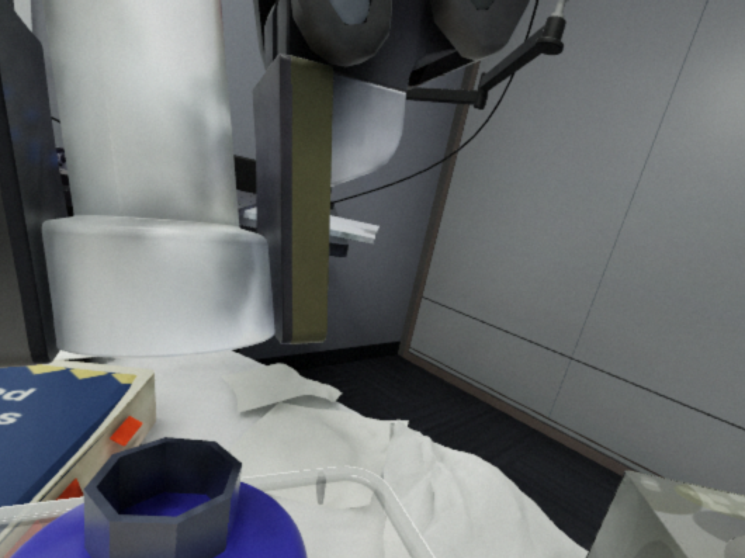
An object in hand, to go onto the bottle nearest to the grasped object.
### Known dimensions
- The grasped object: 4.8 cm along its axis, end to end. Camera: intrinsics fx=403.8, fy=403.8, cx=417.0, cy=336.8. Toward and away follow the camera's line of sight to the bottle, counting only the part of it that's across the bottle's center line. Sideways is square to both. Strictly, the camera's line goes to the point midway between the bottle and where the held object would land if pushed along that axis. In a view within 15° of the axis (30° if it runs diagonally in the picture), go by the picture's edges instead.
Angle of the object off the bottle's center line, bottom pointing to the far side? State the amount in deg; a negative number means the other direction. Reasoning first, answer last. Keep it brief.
If it were straight, the object would be seen about 68° from end-on
It's seen about 79° from end-on
Its rear end leans 79 - 68 = 11° to the far side, so its bottom points to the near side
Answer: -11

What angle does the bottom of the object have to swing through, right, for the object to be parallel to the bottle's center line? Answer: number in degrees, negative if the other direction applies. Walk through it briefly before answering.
Bottom at (177, 334)
30 mm back along its center line: (161, 116)
If it were straight, that would be at (190, 116)
The difference has a component of 30.5 px left
At about 9.24 px/mm, that's 30.5 / 9.24 = 3.3 mm
Its rear end leans asin(3.3 / 30) = 6° that way, so its bottom points right
Answer: -6

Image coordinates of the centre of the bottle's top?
(170, 474)

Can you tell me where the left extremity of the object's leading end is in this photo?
(54, 340)

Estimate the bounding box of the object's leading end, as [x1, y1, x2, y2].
[52, 319, 275, 359]

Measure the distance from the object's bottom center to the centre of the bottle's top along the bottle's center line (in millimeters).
25.8 mm

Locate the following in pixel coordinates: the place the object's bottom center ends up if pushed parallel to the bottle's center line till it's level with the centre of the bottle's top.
(168, 476)

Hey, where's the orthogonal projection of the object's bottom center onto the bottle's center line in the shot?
(179, 334)

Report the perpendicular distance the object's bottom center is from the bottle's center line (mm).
0.5 mm
